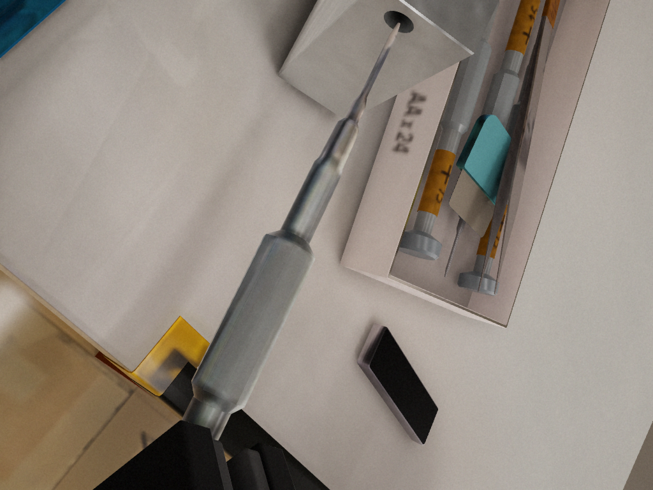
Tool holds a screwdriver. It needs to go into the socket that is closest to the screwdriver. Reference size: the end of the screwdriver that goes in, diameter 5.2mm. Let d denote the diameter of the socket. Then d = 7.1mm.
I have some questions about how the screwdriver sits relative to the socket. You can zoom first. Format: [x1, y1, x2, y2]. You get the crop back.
[280, 0, 480, 200]
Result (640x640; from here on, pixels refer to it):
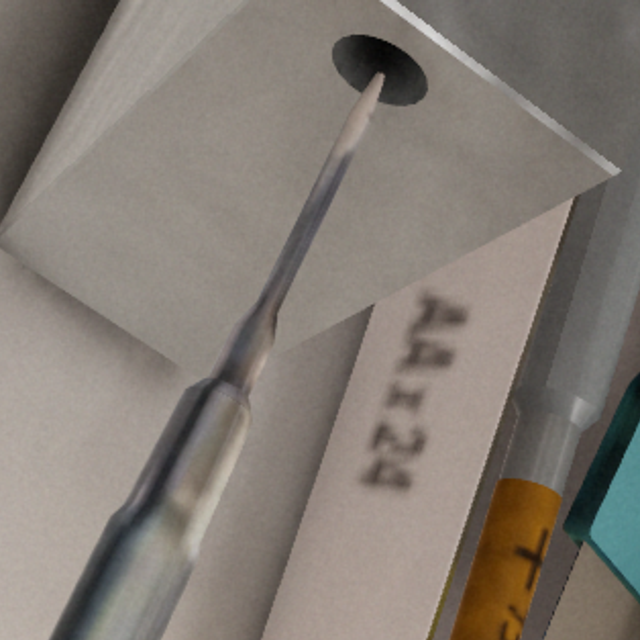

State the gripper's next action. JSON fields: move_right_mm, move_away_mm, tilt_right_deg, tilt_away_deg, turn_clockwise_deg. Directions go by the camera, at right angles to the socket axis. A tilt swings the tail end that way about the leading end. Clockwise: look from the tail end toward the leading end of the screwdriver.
{"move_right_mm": -0.2, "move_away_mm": 1.8, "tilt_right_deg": 0, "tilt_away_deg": 0, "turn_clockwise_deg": 0}
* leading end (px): (380, 75)
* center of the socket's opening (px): (379, 70)
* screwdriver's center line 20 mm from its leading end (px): (259, 324)
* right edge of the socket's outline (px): (425, 95)
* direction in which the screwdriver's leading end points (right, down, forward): [0.42, -0.89, 0.20]
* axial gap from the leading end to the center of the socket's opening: 1 mm
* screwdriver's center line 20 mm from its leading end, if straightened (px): (257, 323)
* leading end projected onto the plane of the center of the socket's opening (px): (388, 58)
